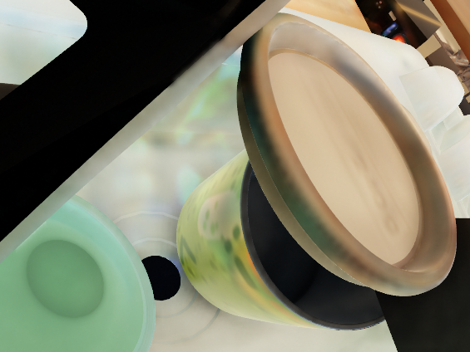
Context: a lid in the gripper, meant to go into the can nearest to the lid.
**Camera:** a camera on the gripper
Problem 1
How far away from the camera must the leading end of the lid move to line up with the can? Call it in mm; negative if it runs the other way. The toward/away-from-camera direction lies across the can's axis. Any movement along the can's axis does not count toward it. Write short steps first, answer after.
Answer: Leading end at x=347, y=152, can at x=352, y=213
Gap along the axis ≈ 15.0 mm
Pushed straight in, it lands at x=307, y=174
Its miss has a component of 25.2 px toward the camera
Scale that way ≈ 2.9 px/mm
Offset = 25.2 / 2.9 = 8.7 mm
Answer: 8.7

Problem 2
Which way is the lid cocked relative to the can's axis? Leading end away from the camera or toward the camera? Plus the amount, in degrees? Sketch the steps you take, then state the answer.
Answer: Leading end at x=347, y=152
10 mm back along its center line: x=384, y=128
If it were straight, that would be at x=380, y=132
The difference has a component of 6.8 px away from the camera
At about 2.81 px/mm, that's 6.8 / 2.81 = 2.4 mm
Its rear end leans asin(2.4 / 10) = 14° that way, so its leading end points toward the camera
Answer: toward, 14°

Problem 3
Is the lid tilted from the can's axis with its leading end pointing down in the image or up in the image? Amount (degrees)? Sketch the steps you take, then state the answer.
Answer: Leading end at x=347, y=152
10 mm back along its center line: x=384, y=128
If it were straight, that would be at x=380, y=132
The difference has a component of 3.2 px up in the image
At about 4.85 px/mm, that's 3.2 / 4.85 = 0.7 mm
Its rear end leans asin(0.7 / 10) = 4° that way, so its leading end points down in the image
Answer: down, 4°

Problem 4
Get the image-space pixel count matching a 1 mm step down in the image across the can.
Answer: 3.7

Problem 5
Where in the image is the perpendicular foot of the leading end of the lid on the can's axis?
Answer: x=396, y=196
